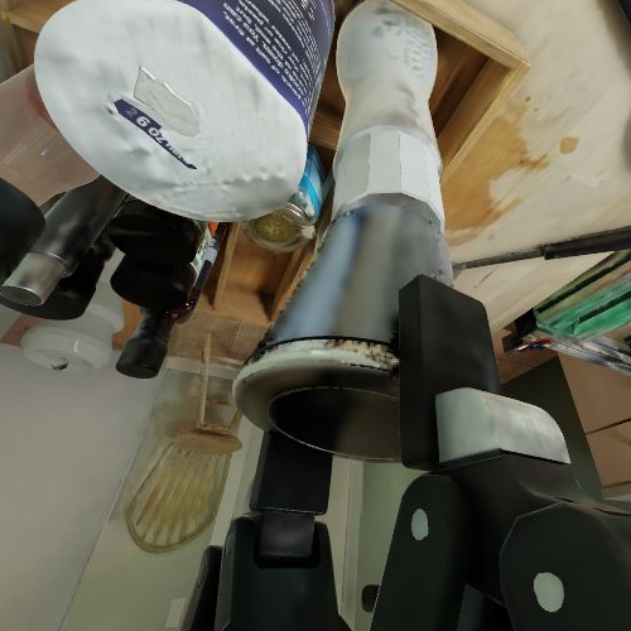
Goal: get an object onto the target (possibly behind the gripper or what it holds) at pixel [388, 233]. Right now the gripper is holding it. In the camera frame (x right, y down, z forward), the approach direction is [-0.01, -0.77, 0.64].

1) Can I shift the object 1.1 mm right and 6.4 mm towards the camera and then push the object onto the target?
No. Tilt the object's rear end 7 degrees right and 4 degrees away from the camera, pivoting on its leading end. Then make that move, and slide it straight on.
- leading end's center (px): (385, 255)
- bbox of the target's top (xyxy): [332, 189, 443, 268]
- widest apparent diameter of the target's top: 112 px
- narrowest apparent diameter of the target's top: 78 px
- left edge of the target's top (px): (331, 233)
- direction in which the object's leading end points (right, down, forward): [0.11, -0.71, 0.69]
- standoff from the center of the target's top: 5.3 mm
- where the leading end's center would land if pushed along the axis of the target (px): (385, 245)
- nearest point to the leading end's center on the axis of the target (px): (388, 244)
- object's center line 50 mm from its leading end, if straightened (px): (385, 391)
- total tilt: 8 degrees
